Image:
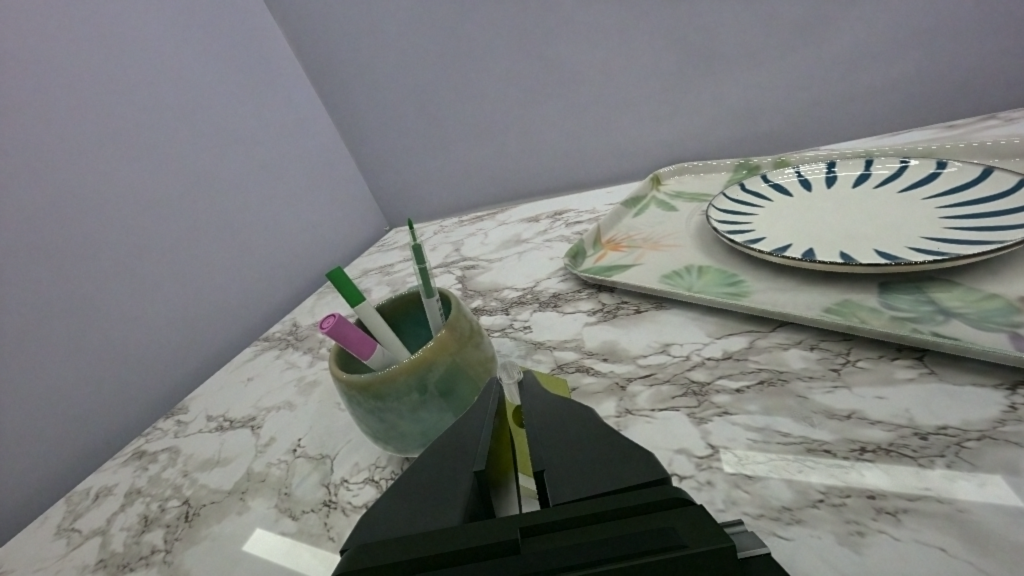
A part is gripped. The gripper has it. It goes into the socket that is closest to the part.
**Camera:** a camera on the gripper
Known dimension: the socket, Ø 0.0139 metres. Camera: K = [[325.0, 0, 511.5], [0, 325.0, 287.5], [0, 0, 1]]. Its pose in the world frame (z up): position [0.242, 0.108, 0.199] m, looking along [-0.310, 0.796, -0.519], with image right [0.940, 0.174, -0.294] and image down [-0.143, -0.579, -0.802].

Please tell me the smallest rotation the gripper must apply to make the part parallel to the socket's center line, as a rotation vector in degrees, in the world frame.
[-13, -4, 1]
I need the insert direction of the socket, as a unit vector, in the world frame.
[-0.19, 0.24, -0.95]
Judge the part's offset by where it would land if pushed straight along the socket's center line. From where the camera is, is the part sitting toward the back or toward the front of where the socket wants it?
back
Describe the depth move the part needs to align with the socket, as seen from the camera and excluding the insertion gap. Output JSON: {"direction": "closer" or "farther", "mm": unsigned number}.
{"direction": "closer", "mm": 1.7}
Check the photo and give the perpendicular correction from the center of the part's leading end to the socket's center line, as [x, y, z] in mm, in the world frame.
[0.9, -1.4, -0.5]
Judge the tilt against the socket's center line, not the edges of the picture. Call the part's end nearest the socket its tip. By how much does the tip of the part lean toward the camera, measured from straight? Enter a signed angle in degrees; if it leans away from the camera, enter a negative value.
-13.4°
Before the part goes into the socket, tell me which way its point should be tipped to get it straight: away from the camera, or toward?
Toward
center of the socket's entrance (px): (525, 415)
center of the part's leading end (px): (517, 392)
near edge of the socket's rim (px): (529, 428)
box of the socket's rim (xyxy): [511, 402, 538, 428]
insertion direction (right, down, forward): [0.14, 0.65, 0.75]
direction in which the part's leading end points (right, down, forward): [0.09, 0.47, 0.88]
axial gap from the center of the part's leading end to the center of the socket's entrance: 24.8 mm
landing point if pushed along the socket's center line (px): (523, 412)
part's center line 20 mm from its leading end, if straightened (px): (511, 373)
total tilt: 13.5 deg
